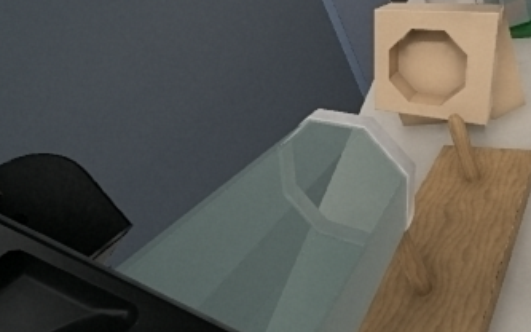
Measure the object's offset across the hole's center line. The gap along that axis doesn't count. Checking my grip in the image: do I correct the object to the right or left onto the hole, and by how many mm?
Left, 6.3 mm

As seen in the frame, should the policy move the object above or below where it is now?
Above
